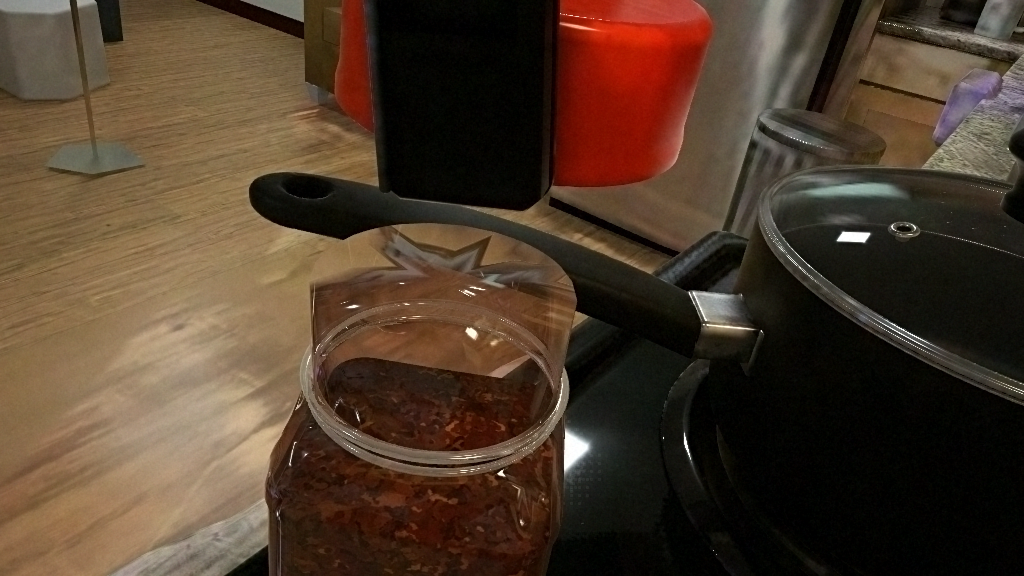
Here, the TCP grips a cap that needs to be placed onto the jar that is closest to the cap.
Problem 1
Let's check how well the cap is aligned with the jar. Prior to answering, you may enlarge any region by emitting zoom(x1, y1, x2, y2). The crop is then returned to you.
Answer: zoom(130, 0, 670, 540)
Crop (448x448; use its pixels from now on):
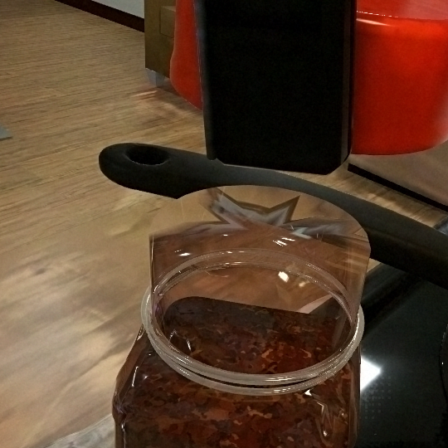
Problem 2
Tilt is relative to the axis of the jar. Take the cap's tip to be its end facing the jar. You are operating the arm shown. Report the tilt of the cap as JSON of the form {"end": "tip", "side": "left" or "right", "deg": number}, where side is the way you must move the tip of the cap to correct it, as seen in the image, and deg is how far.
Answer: {"end": "tip", "side": "right", "deg": 2}
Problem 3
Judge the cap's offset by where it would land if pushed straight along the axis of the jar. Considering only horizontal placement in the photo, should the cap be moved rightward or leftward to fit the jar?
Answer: It should be moved leftward.
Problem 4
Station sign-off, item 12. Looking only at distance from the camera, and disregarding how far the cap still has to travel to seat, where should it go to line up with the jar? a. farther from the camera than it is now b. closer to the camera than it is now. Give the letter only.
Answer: a
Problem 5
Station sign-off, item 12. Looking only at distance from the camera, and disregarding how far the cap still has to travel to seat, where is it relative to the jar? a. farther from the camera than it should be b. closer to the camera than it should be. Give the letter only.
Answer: b
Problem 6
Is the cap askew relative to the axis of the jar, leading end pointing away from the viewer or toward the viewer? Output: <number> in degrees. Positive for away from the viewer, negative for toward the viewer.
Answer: 1
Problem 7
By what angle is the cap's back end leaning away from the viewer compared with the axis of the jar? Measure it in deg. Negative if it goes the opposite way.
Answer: -1
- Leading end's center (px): [314, 94]
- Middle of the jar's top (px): [262, 232]
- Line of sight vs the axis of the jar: 60 degrees
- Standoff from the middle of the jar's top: 35 mm
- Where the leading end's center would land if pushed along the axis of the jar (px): [294, 245]
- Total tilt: 2 degrees
